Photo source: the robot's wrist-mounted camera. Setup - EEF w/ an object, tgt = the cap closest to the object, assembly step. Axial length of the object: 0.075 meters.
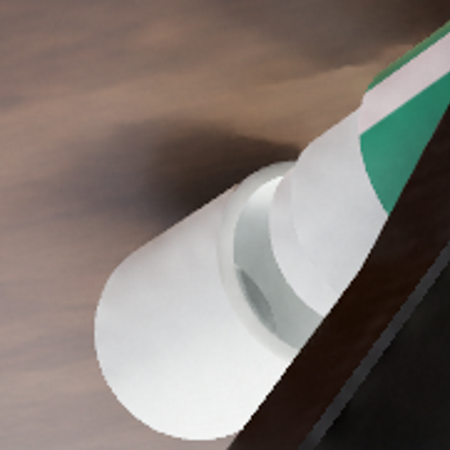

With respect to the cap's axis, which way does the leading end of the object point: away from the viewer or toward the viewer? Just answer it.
toward
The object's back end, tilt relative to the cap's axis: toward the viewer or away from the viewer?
away
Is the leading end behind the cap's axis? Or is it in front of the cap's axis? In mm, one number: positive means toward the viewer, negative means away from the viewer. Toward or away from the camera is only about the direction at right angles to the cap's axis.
9.2
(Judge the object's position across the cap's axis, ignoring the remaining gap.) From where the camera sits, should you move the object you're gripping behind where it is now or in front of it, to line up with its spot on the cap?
Behind
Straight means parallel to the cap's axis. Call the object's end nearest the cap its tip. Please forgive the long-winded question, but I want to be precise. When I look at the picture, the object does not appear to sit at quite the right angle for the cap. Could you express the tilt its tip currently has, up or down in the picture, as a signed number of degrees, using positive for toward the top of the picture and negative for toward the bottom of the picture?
-3°
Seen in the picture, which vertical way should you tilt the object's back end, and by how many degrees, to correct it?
Down, 3°
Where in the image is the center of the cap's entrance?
[318, 263]
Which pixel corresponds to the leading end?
[340, 248]
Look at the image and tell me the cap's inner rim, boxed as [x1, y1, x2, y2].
[232, 173, 397, 357]
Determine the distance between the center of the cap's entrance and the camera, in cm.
18.5 cm
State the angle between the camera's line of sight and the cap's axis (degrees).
39°
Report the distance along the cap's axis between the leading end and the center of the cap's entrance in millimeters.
14.5 mm
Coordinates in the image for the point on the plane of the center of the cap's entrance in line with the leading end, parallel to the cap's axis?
[240, 307]
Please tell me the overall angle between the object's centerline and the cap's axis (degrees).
7°
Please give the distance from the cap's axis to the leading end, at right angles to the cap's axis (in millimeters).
9.2 mm
